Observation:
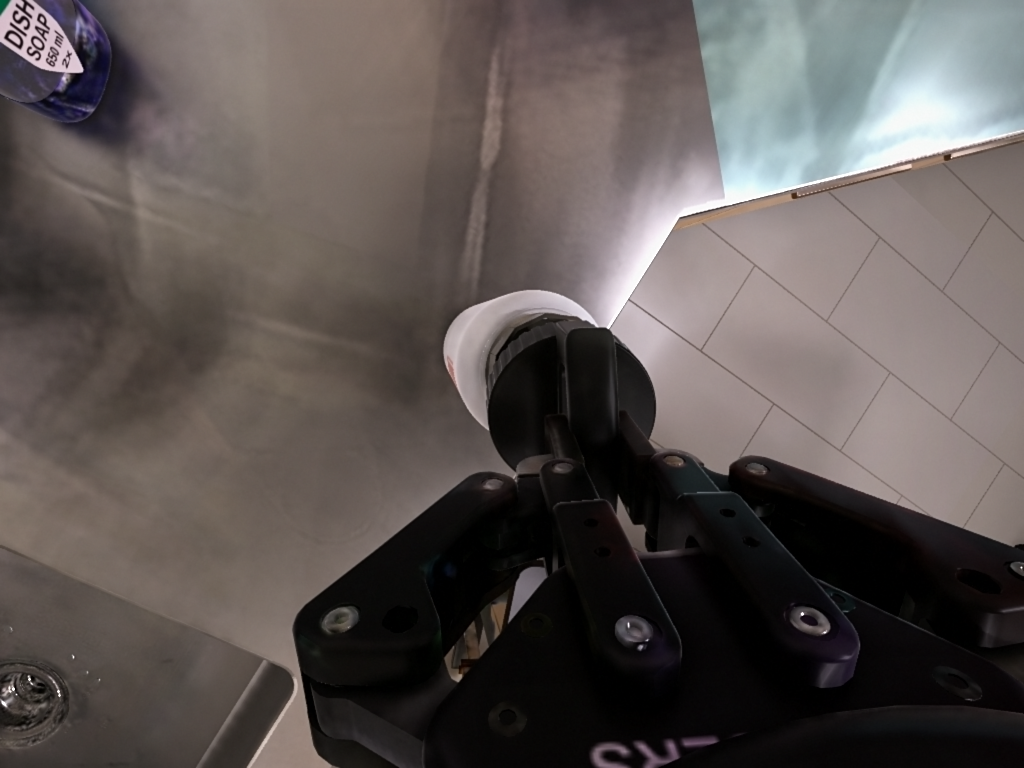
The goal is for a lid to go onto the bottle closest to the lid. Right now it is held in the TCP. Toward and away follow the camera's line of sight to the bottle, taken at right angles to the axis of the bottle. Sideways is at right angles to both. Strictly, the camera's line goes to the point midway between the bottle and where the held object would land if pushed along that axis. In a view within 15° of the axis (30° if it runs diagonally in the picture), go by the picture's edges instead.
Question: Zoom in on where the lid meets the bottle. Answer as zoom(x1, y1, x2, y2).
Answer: zoom(470, 190, 790, 510)
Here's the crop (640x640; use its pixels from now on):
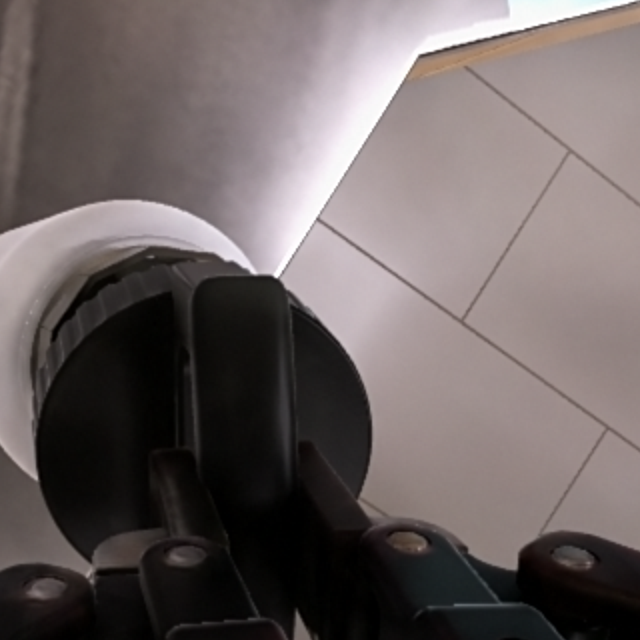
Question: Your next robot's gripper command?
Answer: Swing the lid's rear end 13° toward the top of the picture, pivoting on its leading end. Shift the lid 6.7 mm toward the top of the picture. Then guide it straight on.
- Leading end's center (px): x=188, y=415
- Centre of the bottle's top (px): x=170, y=374
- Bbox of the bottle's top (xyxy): [46, 247, 289, 497]
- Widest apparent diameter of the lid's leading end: 315 px
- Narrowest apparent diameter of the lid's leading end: 291 px
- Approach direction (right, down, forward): [-0.18, -0.12, 0.98]
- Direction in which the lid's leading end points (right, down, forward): [-0.05, -0.32, 0.95]
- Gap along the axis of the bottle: 25.7 mm
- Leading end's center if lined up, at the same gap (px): x=201, y=387
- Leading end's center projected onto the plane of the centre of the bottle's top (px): x=159, y=399
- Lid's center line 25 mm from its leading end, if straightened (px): x=224, y=434
